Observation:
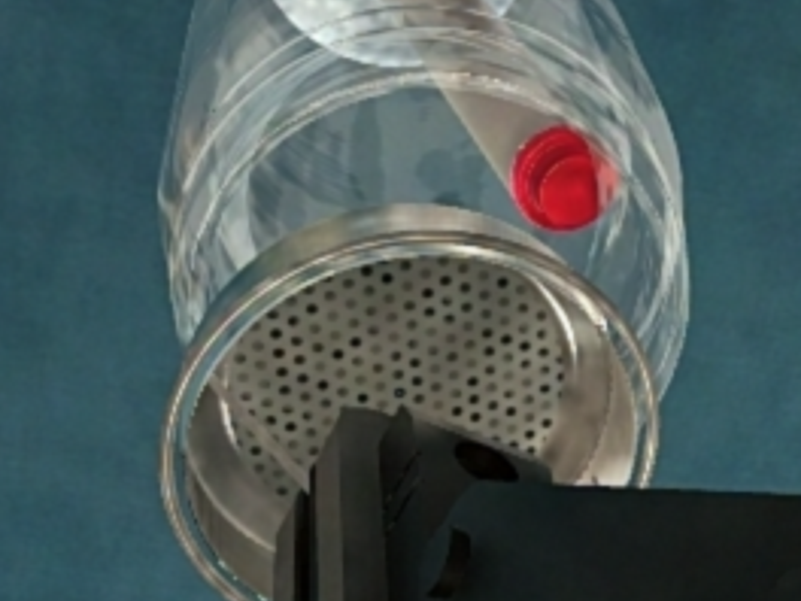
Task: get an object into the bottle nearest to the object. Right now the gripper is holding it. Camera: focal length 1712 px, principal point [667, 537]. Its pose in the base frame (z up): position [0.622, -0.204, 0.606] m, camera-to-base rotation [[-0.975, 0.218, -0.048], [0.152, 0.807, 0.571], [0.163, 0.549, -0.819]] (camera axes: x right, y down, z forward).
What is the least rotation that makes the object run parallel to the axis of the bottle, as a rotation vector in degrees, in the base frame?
[4, 6, 0]
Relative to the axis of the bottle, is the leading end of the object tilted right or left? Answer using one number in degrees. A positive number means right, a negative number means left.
-6
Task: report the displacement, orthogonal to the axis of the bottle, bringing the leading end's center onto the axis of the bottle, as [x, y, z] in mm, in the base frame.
[-5.2, 0.0, 0.0]
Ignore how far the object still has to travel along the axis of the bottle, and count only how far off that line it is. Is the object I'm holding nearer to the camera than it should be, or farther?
It's farther than it should be.
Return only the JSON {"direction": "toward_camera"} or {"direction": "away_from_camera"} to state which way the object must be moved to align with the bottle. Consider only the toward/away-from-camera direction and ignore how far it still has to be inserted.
{"direction": "toward_camera"}
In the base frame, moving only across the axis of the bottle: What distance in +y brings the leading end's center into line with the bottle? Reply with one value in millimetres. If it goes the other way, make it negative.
0.0
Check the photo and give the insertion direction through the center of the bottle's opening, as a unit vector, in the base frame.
[0.00, 0.00, -1.00]
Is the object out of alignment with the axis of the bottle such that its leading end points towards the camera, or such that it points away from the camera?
towards
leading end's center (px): [399, 390]
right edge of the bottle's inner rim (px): [667, 297]
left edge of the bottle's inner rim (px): [201, 333]
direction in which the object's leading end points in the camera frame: [-0.27, -0.59, 0.76]
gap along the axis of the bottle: 15.8 mm
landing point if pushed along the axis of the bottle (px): [394, 325]
